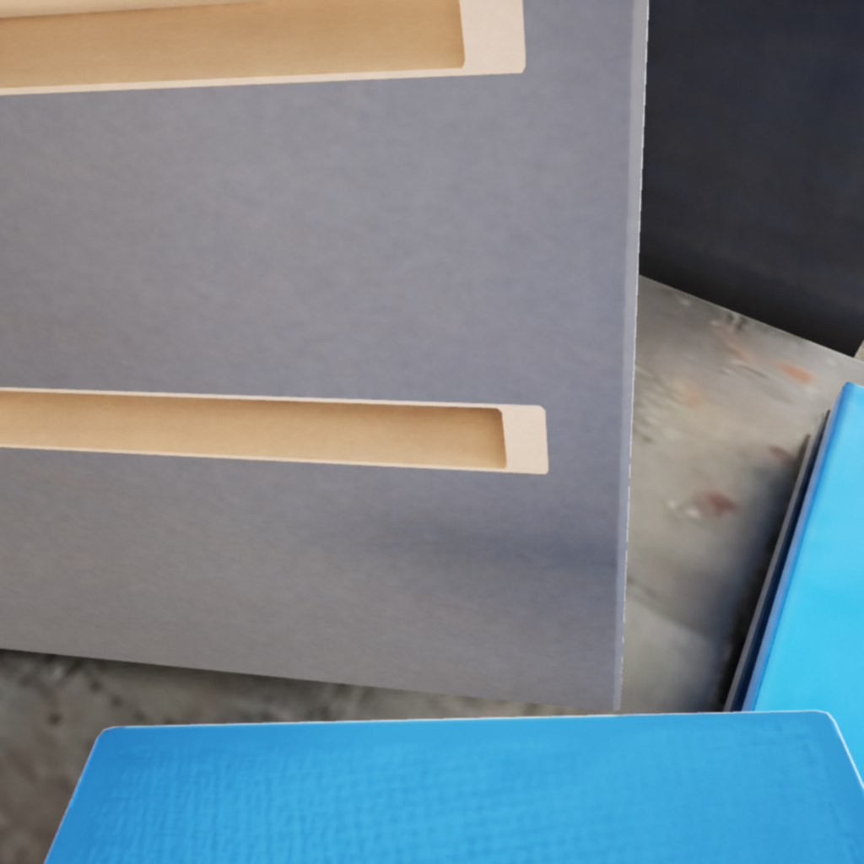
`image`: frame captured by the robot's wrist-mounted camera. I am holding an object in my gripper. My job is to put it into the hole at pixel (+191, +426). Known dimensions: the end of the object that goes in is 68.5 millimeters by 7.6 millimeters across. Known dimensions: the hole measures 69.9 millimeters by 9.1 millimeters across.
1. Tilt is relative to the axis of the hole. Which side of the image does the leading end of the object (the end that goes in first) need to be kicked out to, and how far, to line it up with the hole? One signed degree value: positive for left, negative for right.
-5°

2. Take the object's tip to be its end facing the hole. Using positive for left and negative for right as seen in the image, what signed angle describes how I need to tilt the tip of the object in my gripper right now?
-5°

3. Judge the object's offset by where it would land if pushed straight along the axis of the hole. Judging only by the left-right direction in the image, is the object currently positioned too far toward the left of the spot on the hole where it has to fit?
No

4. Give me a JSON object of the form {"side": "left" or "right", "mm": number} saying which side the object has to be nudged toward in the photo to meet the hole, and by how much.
{"side": "left", "mm": 36.2}

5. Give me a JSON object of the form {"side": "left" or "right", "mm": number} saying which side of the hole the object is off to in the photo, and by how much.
{"side": "right", "mm": 36.2}

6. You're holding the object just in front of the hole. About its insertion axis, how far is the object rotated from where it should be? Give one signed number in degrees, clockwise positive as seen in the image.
+3°

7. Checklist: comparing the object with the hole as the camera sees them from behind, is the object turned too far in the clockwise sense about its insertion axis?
Yes

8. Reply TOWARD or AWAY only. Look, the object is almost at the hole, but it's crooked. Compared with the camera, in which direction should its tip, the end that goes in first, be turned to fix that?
TOWARD
